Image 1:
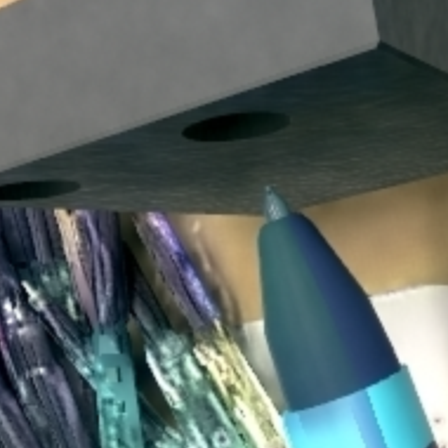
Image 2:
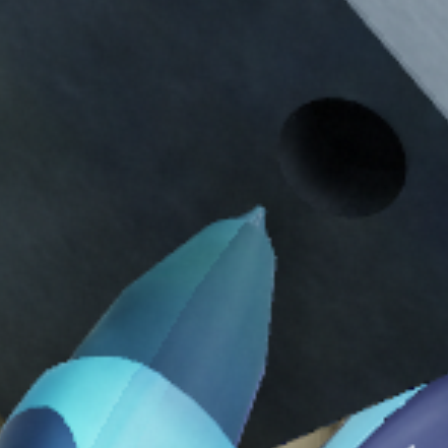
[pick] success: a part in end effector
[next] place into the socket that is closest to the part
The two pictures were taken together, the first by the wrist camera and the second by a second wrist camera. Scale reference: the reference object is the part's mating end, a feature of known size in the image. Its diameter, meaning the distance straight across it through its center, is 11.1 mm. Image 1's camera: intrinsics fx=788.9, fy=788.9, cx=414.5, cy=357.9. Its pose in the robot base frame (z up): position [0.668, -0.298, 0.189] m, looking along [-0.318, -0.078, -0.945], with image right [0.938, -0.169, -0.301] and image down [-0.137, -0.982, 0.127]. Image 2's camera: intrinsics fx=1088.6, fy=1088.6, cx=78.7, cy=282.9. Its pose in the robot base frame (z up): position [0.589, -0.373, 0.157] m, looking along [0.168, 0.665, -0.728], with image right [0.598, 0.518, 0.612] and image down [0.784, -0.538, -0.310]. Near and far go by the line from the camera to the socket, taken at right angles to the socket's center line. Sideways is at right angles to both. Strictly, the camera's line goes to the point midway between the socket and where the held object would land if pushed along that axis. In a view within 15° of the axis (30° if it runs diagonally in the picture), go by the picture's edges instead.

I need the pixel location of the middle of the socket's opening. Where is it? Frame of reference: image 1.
(237, 127)

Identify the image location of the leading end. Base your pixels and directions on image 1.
(267, 186)

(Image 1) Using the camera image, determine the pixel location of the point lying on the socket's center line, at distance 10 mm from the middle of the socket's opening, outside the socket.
(251, 201)

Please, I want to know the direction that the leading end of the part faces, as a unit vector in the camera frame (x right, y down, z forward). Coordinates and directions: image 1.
[-0.33, -0.94, -0.11]

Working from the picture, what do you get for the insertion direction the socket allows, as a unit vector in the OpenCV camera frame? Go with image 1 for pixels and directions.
[-0.17, -0.98, -0.08]

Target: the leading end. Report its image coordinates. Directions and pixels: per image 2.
(260, 210)

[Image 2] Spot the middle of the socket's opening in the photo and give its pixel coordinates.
(339, 159)

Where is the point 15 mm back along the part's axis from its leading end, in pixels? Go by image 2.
(205, 303)

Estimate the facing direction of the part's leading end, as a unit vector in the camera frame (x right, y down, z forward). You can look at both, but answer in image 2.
[0.47, -0.67, 0.57]

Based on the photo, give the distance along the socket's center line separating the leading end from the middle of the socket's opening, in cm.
0.73

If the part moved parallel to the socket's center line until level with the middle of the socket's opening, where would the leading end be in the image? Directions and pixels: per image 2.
(286, 178)

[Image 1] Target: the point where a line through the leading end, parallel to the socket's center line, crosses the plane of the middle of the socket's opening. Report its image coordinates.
(258, 136)

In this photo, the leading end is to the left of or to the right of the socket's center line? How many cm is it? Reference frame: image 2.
0.33 cm left

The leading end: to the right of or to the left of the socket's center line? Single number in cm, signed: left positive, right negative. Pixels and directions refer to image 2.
0.33

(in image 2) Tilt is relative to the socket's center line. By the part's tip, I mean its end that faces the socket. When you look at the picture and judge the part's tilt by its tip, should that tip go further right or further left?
The tip should go further right.

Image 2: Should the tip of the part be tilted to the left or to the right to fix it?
The tip should be tilted to the right.

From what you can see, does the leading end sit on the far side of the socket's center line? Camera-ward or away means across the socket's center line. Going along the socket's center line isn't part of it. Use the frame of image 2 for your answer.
yes

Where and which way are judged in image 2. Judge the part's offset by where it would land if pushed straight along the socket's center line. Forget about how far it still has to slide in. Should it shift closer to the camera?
Yes

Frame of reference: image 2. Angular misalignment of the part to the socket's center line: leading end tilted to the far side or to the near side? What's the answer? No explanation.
near side
